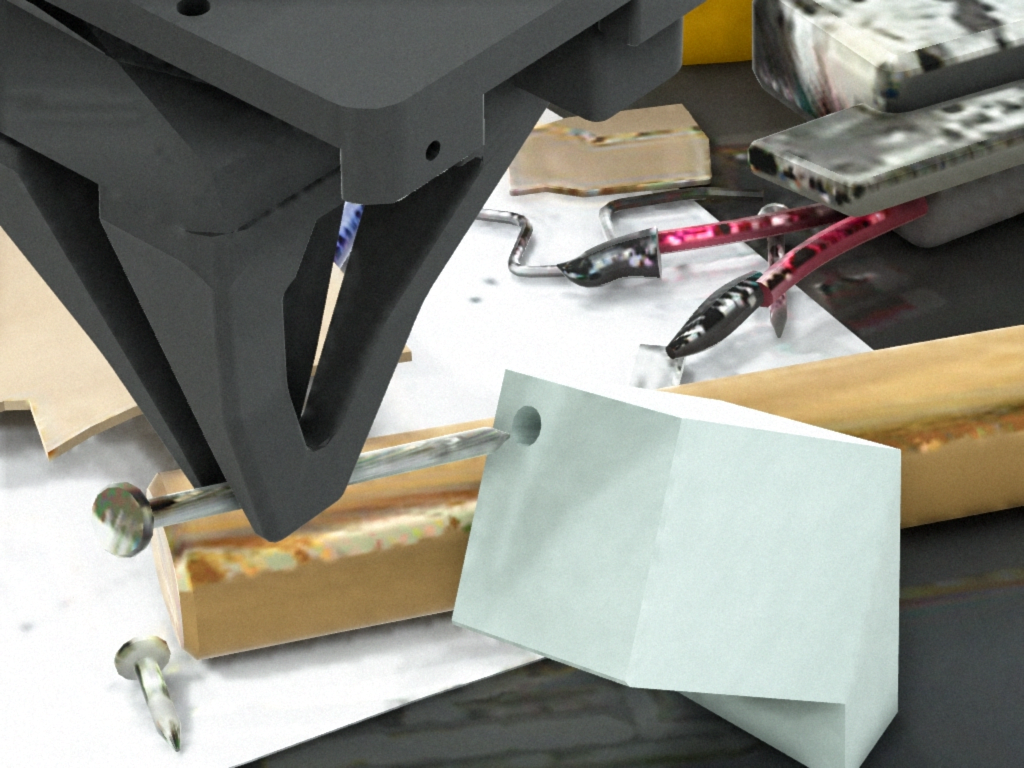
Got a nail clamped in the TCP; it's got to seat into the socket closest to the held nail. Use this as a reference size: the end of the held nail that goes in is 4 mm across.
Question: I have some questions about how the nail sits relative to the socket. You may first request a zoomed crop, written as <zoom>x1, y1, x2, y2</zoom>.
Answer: <zoom>300, 320, 550, 570</zoom>
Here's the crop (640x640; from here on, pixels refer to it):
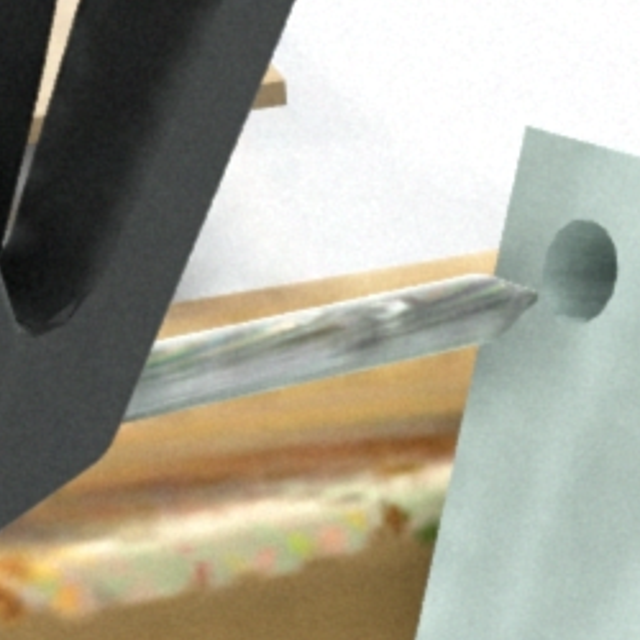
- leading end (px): (532, 297)
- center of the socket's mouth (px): (580, 271)
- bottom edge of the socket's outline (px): (572, 325)
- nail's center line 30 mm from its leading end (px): (218, 365)
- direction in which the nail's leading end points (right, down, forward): [0.58, -0.11, 0.81]
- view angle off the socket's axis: 46 degrees
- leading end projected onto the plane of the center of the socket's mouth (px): (563, 301)
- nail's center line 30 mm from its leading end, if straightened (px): (146, 244)

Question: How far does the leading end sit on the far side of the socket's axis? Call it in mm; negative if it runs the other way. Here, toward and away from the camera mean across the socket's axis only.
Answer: 1

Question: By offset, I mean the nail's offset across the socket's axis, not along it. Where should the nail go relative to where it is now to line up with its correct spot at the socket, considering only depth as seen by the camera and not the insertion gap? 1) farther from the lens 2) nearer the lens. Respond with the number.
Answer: 2

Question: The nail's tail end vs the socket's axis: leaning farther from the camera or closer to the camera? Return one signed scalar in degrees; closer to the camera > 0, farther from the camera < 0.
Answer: 12
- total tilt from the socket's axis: 16 degrees
